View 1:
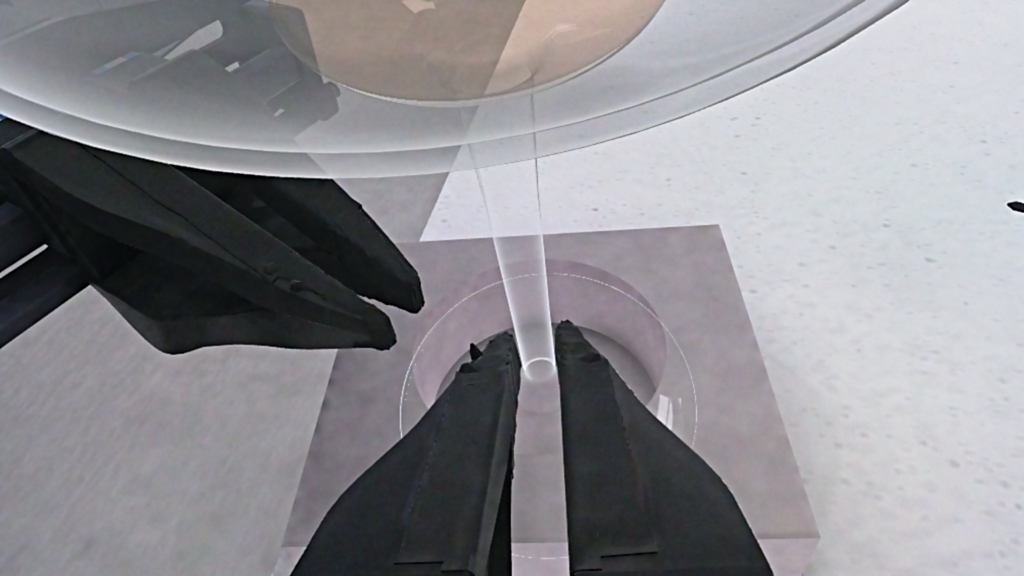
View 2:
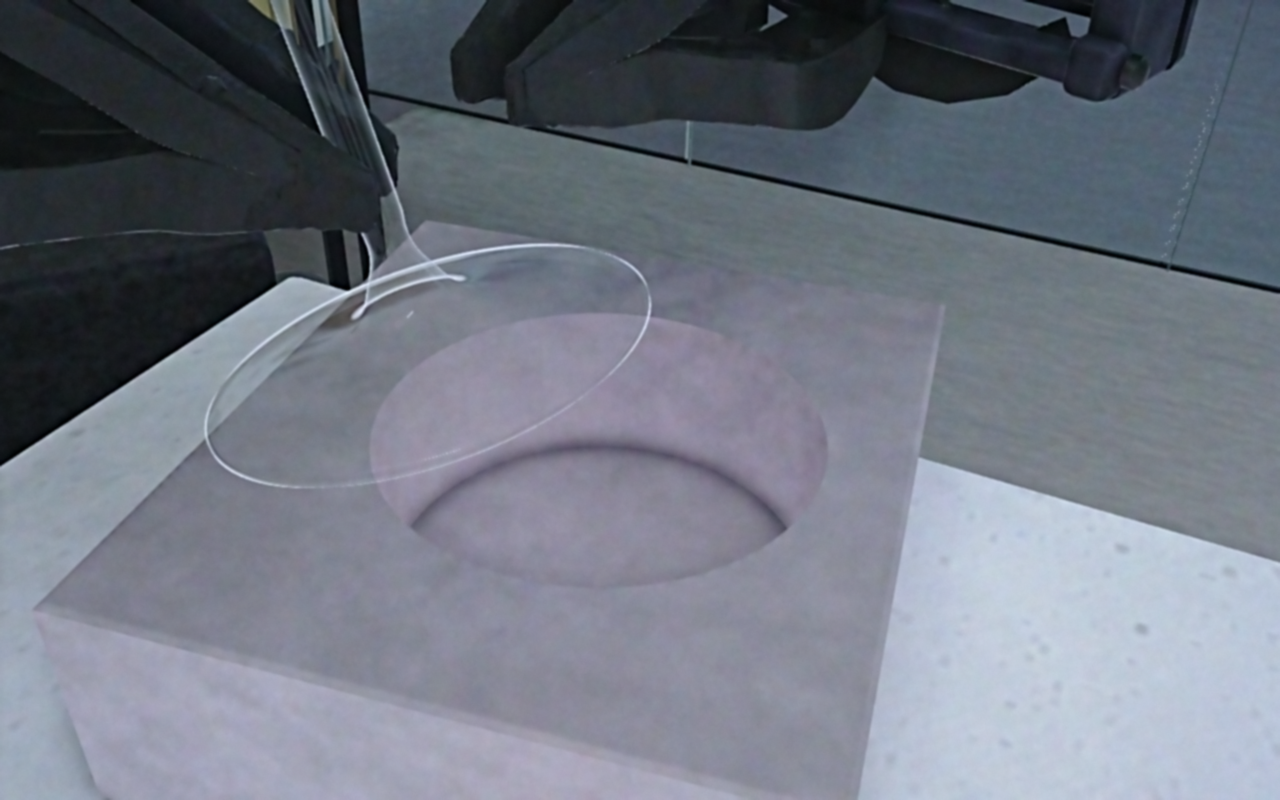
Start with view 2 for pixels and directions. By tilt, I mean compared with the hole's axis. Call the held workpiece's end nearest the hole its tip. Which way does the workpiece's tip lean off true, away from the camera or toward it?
Toward
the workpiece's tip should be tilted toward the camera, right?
no
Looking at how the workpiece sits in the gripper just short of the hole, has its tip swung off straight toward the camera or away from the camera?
Its tip has swung 6° toward the camera.
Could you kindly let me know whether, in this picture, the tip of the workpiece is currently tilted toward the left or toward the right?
The tip is tilted toward the right.
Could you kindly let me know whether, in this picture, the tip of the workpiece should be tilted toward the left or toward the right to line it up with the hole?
The tip should be tilted toward the left.
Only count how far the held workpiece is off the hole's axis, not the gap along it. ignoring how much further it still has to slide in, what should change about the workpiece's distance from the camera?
make it closer
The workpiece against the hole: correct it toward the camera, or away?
toward the camera
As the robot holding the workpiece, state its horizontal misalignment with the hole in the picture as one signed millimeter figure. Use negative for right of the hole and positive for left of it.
+28.5 mm
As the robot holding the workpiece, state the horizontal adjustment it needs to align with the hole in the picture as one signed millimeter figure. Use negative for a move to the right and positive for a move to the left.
-28.5 mm
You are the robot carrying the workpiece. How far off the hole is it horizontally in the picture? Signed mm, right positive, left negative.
-28.5 mm
